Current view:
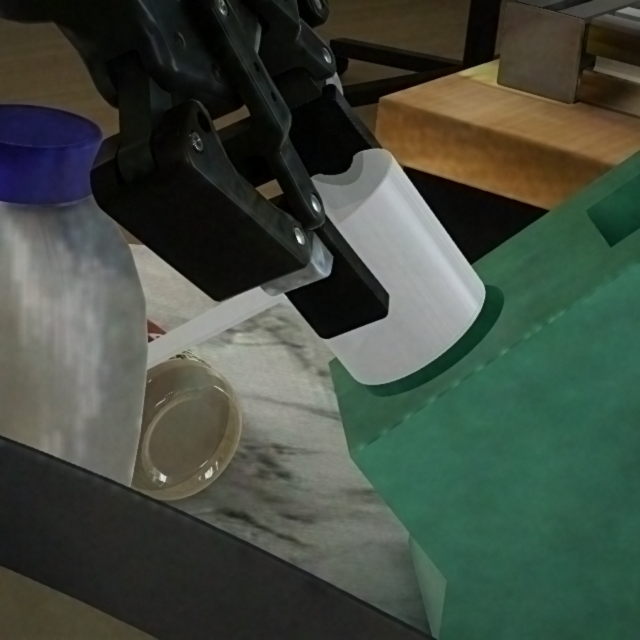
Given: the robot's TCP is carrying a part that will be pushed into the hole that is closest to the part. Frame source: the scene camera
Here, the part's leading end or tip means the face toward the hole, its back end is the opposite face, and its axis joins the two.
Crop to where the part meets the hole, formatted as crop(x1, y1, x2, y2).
crop(290, 190, 600, 500)
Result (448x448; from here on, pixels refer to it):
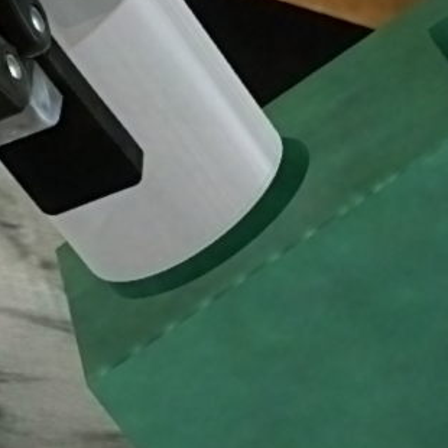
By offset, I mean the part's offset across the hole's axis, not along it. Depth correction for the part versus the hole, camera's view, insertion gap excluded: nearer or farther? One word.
nearer
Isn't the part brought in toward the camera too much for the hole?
No
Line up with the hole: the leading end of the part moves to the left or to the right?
right
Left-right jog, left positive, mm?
-1.9 mm
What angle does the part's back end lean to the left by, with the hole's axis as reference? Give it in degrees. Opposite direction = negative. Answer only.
0
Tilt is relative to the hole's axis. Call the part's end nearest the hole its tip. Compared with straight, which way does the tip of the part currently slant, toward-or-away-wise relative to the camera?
Away from the camera
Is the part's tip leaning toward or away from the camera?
It's leaning away from the camera.
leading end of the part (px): (187, 205)
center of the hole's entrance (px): (207, 216)
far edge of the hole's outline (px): (180, 181)
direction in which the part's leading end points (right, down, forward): [0.56, 0.74, 0.37]
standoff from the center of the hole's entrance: 2.1 mm
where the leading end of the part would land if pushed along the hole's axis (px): (193, 213)
